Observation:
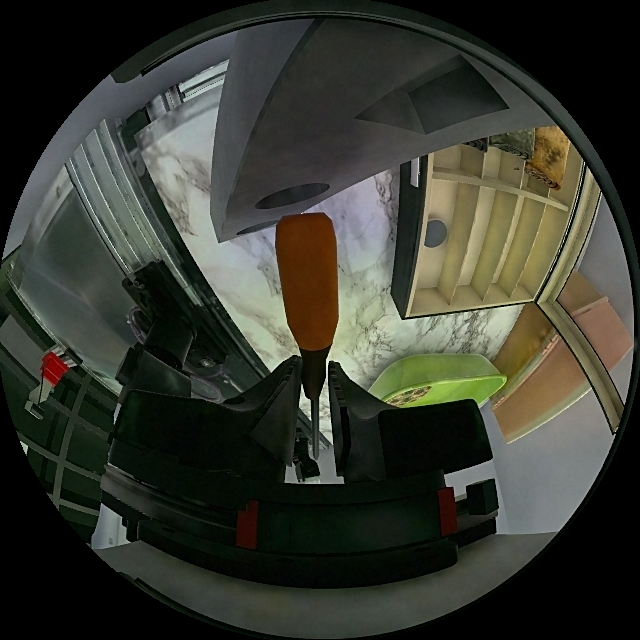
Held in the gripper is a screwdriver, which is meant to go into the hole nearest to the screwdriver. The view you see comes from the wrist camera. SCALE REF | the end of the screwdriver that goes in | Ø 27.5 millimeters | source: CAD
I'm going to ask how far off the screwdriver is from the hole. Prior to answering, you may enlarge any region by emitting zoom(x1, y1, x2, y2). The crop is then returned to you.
zoom(130, 90, 430, 390)
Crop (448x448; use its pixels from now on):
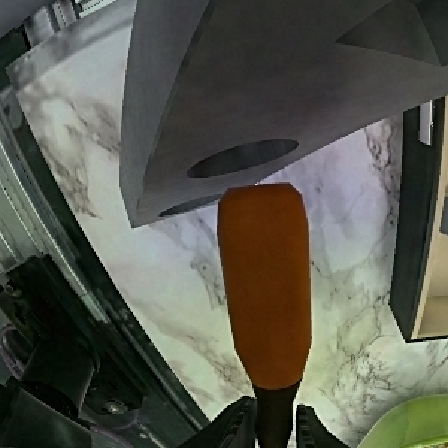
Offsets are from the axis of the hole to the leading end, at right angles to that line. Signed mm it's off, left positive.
-2.8 mm
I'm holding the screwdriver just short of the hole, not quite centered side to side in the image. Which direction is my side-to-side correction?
Leftward.
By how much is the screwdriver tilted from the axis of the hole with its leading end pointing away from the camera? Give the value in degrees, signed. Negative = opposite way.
-7.8
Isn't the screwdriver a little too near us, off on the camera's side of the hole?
No
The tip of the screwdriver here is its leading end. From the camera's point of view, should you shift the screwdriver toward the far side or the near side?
The near side
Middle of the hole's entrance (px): [242, 159]
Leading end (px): [259, 183]
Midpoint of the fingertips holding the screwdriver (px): [275, 399]
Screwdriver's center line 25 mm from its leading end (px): [263, 264]
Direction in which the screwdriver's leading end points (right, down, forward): [-0.04, -0.89, -0.46]
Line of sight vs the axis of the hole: 77.5 degrees
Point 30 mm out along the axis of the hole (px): [271, 262]
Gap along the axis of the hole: 6.8 mm
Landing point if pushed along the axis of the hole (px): [253, 162]
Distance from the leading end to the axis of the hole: 8.8 mm
